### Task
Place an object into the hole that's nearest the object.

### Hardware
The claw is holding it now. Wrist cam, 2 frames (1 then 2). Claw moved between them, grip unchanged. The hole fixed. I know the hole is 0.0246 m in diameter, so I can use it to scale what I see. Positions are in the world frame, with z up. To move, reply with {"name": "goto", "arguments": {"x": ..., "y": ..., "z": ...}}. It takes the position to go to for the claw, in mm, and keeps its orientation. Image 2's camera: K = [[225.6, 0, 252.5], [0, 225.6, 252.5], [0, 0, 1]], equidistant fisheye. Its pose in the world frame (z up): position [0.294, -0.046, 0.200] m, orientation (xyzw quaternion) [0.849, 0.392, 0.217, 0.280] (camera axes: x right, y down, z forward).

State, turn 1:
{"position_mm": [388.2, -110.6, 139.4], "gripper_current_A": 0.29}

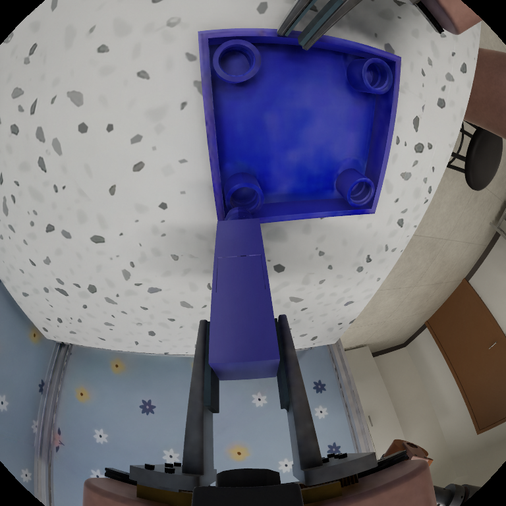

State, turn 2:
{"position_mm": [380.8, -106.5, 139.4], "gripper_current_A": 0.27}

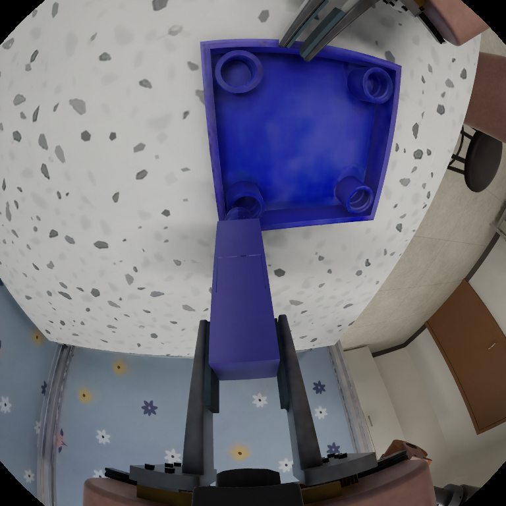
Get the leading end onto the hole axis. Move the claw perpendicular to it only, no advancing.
{"name": "goto", "arguments": {"x": 383.0, "y": -99.2, "z": 139.4}}

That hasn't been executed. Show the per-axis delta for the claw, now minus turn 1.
[-7.4, 4.1, 0.0]

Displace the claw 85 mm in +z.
{"name": "goto", "arguments": {"x": 380.8, "y": -106.5, "z": 224.4}}
